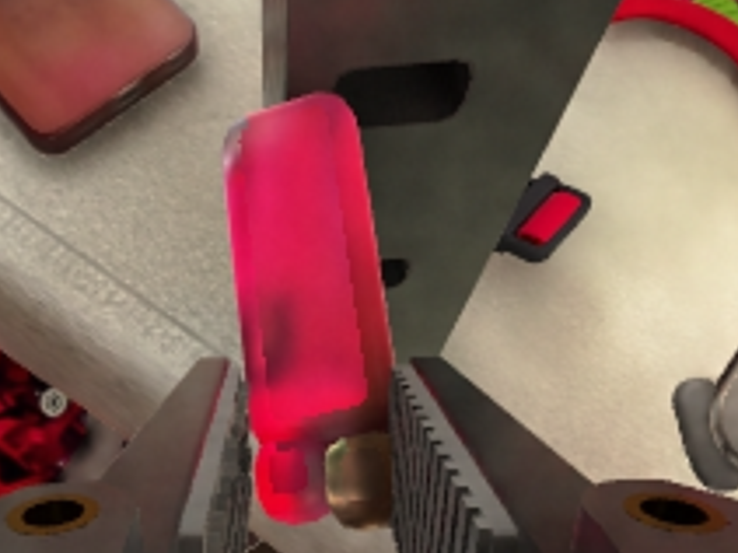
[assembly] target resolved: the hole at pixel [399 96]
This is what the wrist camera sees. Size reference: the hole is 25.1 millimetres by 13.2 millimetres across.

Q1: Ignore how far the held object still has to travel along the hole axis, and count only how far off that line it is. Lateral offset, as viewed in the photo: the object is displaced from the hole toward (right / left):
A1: Left

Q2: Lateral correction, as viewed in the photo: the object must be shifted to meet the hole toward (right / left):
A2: Right

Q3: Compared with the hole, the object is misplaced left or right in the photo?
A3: Left

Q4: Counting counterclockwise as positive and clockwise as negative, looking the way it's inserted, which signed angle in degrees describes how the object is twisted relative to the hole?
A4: 16°

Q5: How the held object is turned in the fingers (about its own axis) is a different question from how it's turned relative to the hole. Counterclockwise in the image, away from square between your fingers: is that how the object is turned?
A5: Yes

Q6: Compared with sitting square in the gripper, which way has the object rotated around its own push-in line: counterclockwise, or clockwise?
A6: It has rotated counterclockwise, by 14 degrees.

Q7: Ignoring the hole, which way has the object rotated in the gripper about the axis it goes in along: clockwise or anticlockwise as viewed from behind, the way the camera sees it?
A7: anticlockwise

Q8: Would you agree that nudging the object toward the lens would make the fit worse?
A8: Yes

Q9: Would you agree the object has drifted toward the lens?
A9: Yes

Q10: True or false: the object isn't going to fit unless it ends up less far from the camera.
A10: False
